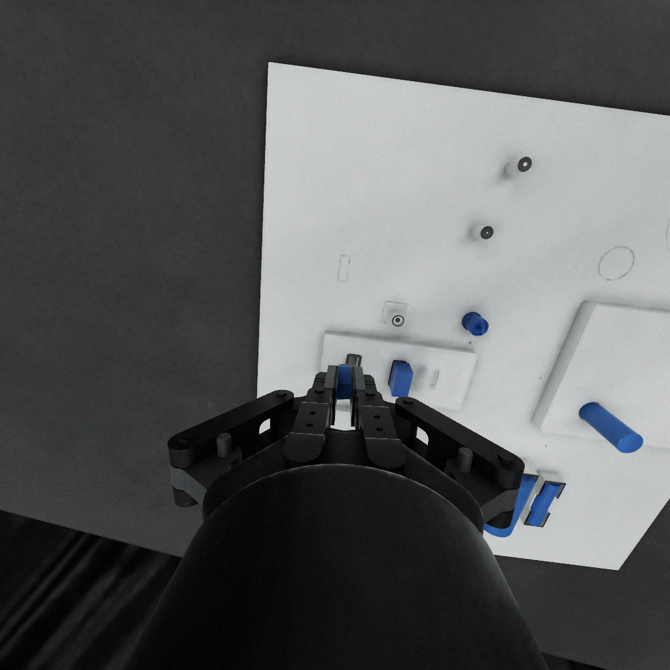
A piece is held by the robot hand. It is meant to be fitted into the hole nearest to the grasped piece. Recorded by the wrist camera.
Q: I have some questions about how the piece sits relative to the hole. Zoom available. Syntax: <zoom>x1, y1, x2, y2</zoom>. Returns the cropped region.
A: <zoom>300, 320, 400, 420</zoom>
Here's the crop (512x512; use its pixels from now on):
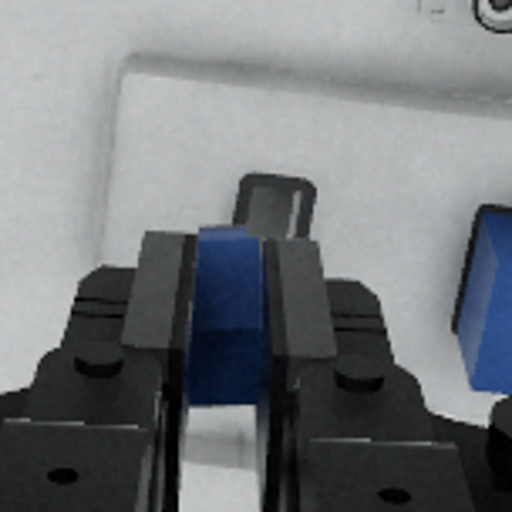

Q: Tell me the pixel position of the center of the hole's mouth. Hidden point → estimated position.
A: (268, 245)

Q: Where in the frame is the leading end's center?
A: (226, 288)

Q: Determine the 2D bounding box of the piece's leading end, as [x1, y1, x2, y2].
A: [198, 224, 253, 351]

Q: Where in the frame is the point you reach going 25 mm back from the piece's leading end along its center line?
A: (225, 362)

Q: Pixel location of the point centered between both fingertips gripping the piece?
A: (225, 330)

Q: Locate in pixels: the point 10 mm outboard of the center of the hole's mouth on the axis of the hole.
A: (269, 277)

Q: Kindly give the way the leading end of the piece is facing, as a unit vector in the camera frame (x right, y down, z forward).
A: [0.03, -0.22, 0.98]

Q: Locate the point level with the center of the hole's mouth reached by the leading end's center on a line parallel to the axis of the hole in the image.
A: (228, 199)

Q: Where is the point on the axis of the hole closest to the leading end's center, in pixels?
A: (270, 339)

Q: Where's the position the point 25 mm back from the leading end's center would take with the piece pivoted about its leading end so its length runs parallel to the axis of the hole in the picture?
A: (223, 391)

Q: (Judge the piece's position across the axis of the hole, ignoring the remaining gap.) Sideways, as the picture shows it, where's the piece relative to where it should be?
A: Too far left

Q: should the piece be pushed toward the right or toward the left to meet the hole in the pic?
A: toward the right

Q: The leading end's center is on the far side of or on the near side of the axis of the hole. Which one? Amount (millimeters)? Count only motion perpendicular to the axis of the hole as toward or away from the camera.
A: near side, 7.8 mm

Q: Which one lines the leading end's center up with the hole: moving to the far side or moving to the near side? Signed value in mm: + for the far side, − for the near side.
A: 7.8

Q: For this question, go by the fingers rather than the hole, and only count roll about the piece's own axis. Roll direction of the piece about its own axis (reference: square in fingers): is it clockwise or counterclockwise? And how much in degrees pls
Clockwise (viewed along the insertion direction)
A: counterclockwise, 6°

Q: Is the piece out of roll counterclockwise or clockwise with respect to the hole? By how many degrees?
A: counterclockwise, 11°

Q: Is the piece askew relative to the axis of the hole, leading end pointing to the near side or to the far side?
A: far side
